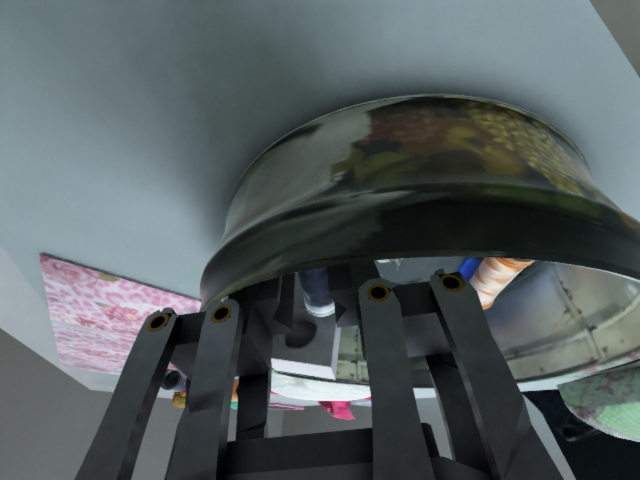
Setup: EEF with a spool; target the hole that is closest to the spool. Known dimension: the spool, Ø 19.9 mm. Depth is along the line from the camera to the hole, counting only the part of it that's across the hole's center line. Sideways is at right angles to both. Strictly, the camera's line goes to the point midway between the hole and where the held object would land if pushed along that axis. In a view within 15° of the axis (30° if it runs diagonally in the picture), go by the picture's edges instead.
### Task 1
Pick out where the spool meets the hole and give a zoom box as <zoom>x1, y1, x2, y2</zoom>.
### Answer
<zoom>250, 210, 430, 390</zoom>
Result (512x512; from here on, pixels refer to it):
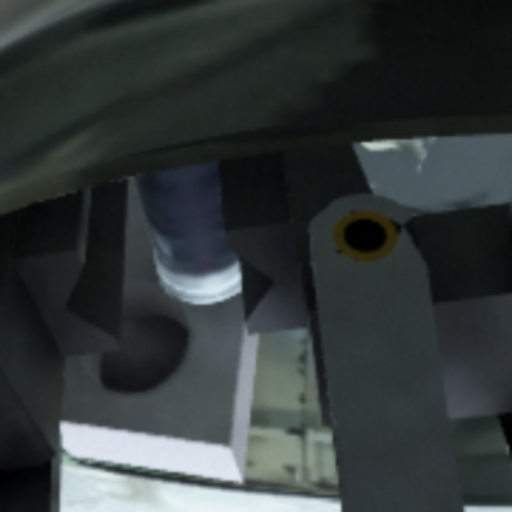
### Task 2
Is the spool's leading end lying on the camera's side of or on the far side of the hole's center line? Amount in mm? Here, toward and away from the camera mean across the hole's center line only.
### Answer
1.1 mm to the far side
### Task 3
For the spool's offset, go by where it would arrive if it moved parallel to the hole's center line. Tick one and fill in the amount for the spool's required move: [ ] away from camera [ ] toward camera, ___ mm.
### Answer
Toward camera, 1.1 mm
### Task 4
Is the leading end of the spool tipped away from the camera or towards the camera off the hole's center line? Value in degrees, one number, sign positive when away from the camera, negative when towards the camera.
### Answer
-18
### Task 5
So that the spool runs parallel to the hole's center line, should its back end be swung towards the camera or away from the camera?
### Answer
towards
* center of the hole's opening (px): (133, 334)
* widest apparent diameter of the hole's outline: 116 px
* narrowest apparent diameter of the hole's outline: 106 px
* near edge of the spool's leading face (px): (227, 300)
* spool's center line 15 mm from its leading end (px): (195, 208)
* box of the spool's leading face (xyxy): [158, 226, 259, 305]
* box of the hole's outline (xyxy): [78, 281, 189, 393]
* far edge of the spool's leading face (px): (192, 230)
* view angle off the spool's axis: 42 degrees
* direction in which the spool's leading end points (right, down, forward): [0.17, 0.81, 0.57]
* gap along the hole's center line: 16.0 mm
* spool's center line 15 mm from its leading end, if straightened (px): (200, 229)
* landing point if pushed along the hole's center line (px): (216, 294)
